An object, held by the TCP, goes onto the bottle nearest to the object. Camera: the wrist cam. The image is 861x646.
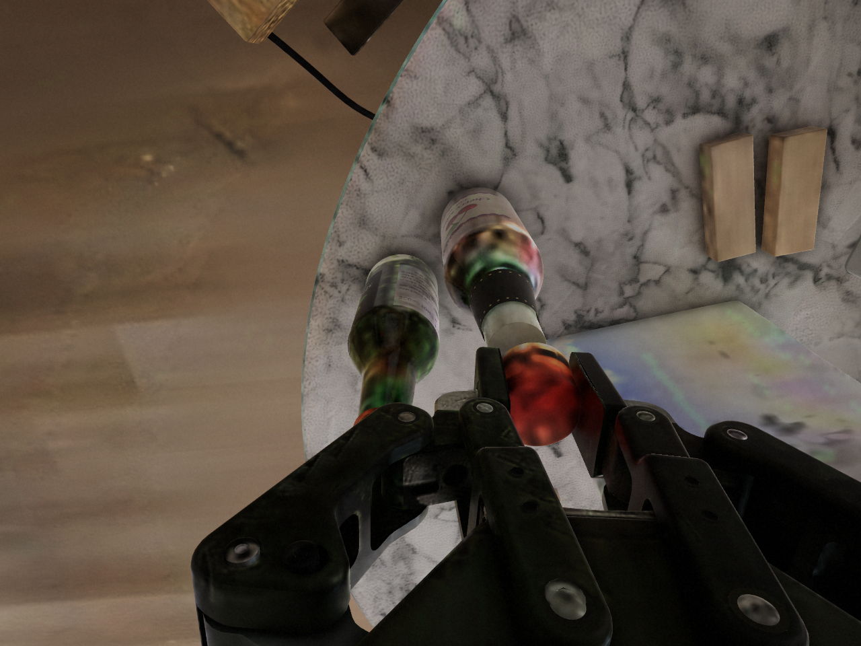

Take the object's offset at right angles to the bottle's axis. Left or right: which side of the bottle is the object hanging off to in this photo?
right

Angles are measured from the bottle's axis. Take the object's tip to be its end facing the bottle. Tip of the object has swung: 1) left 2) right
2

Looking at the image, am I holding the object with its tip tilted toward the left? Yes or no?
No

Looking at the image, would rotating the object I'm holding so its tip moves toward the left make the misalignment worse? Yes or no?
No
